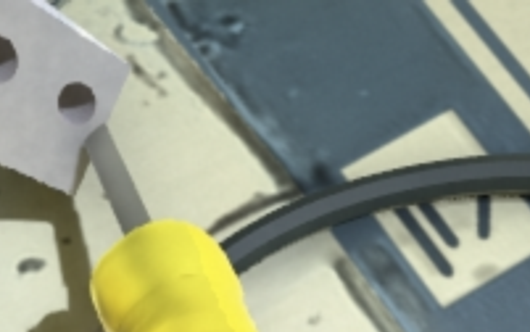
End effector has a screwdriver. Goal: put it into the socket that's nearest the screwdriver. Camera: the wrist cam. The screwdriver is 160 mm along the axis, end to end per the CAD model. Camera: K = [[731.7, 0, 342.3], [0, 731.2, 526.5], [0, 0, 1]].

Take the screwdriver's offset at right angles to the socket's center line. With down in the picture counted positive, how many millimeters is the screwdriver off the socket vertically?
2.2 mm
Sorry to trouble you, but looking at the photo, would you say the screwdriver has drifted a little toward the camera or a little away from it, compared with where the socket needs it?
away
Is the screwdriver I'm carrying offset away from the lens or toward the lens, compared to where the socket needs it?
It's offset away from the lens.
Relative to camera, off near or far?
Far
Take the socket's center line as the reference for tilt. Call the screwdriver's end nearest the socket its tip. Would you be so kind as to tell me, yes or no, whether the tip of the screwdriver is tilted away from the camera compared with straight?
Yes
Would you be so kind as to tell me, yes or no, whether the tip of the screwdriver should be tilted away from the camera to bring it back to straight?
No
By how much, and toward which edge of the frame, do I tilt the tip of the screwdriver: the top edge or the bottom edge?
14.9° toward the bottom edge
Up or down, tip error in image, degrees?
Up 14.9°
